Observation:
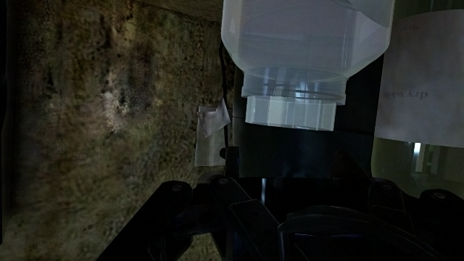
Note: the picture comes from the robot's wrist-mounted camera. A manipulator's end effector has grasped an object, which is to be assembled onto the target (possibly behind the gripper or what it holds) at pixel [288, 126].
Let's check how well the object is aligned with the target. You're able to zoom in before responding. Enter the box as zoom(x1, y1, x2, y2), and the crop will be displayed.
zoom(220, 41, 440, 261)
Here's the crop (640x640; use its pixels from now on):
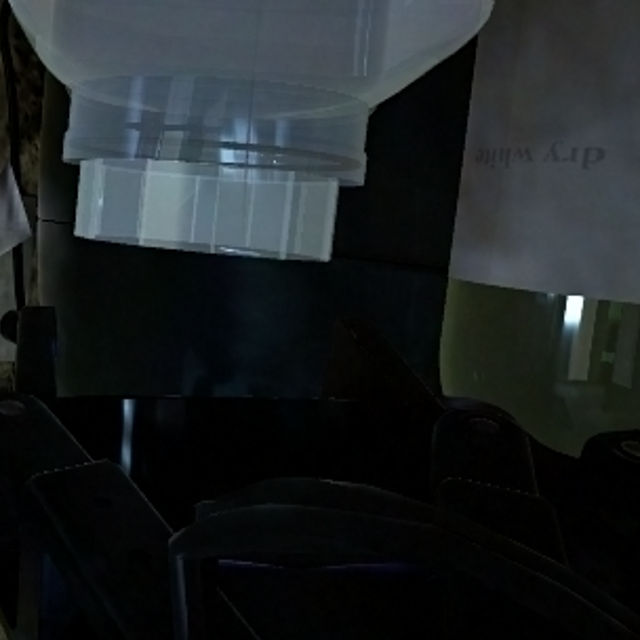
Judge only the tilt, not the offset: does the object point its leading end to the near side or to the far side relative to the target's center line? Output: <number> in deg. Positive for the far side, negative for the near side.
13
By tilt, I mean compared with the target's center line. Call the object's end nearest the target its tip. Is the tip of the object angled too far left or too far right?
Too far left
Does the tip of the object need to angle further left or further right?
Further right
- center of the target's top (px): [200, 246]
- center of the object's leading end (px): [205, 399]
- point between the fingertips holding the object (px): [188, 345]
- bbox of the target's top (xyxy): [76, 234, 332, 261]
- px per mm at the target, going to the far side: 0.2
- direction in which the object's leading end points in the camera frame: [0.02, -0.98, 0.18]
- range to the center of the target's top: 16.6 cm
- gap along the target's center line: 26.6 mm
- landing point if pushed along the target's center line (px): [220, 251]
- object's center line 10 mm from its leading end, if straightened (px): [199, 453]
